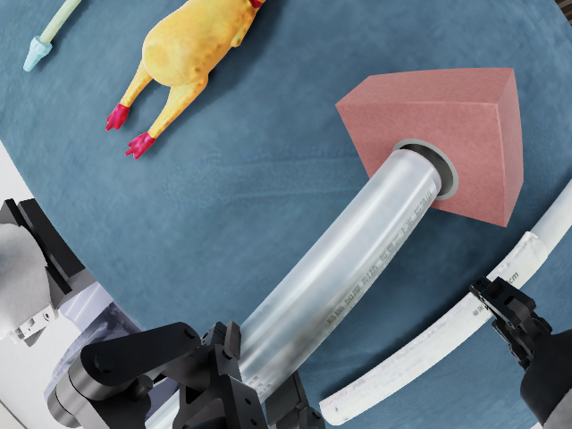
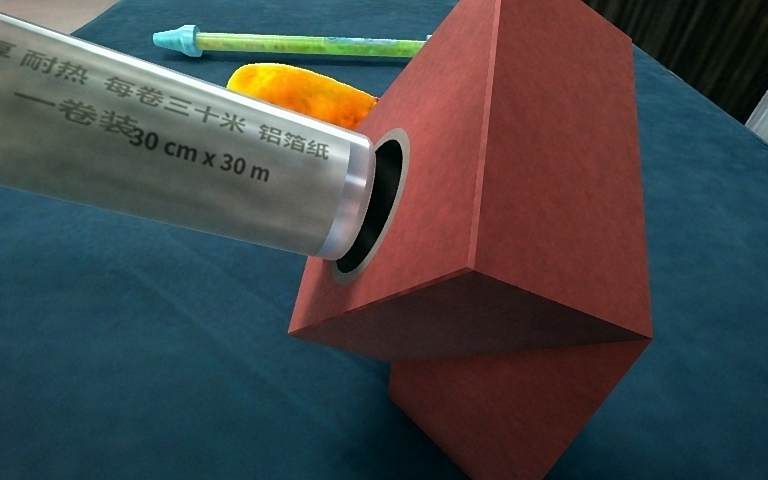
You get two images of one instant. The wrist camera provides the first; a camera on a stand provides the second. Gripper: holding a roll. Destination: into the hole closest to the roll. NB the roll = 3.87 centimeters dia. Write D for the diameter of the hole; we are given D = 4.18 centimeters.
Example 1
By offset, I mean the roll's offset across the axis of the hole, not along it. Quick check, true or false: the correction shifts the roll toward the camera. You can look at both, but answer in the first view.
True

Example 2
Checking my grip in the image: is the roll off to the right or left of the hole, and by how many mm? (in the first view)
Left, 3.8 mm

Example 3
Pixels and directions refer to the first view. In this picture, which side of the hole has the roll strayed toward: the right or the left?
It has strayed toward the left.

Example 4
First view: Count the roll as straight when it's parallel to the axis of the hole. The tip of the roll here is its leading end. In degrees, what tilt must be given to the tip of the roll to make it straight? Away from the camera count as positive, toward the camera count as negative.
+6°
